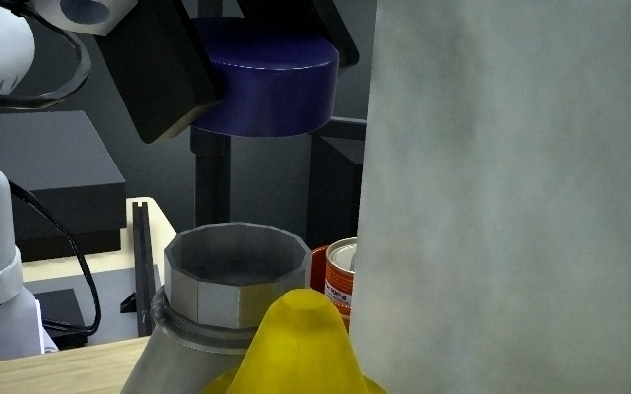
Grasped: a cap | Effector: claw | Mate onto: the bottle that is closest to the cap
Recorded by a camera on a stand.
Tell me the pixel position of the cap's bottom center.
(244, 101)

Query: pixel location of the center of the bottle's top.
(238, 250)

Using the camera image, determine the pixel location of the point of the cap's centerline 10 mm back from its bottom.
(248, 59)

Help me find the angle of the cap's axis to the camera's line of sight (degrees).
69 deg

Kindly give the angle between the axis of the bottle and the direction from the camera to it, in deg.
64 deg

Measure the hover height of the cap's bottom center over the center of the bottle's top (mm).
34.4 mm

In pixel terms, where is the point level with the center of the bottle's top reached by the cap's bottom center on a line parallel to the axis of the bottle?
(241, 240)

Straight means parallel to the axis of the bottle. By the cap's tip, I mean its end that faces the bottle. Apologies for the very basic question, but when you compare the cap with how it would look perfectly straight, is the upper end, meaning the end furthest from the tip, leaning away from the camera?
No

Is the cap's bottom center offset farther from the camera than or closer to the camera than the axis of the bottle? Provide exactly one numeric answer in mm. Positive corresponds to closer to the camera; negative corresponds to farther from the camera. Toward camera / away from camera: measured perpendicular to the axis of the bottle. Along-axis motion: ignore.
-5.9

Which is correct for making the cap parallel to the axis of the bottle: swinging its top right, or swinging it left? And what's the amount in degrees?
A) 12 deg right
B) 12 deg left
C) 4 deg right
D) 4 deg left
D

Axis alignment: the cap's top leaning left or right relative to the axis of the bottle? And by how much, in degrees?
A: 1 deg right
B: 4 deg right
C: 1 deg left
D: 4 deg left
B

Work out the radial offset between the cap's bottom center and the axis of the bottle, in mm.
6.0 mm
